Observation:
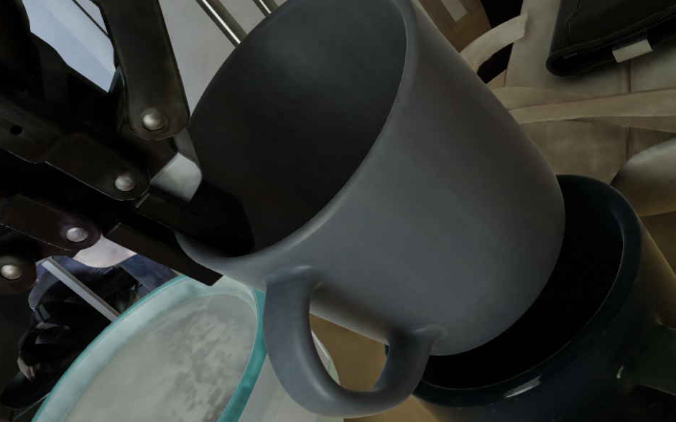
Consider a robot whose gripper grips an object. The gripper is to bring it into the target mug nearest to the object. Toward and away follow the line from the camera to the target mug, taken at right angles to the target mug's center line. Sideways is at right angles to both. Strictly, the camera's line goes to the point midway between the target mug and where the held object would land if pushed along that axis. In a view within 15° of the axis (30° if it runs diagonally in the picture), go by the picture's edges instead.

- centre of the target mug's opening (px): (500, 277)
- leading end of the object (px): (463, 247)
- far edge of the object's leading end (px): (413, 190)
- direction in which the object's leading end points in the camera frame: [0.62, 0.42, 0.67]
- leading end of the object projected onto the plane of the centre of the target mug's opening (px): (486, 275)
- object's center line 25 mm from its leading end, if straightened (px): (421, 195)
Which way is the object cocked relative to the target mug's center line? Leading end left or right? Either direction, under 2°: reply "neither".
right
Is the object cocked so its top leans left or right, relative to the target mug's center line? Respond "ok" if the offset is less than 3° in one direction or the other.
left
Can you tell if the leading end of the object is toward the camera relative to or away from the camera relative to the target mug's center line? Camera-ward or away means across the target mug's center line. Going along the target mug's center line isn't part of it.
away
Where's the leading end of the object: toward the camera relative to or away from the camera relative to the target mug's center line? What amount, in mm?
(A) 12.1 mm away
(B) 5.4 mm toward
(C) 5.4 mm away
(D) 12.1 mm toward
C
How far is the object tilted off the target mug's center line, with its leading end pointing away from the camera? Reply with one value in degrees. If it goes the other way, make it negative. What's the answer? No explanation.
12
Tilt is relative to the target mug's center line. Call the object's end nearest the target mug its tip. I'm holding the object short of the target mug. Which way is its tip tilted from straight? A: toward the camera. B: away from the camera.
B
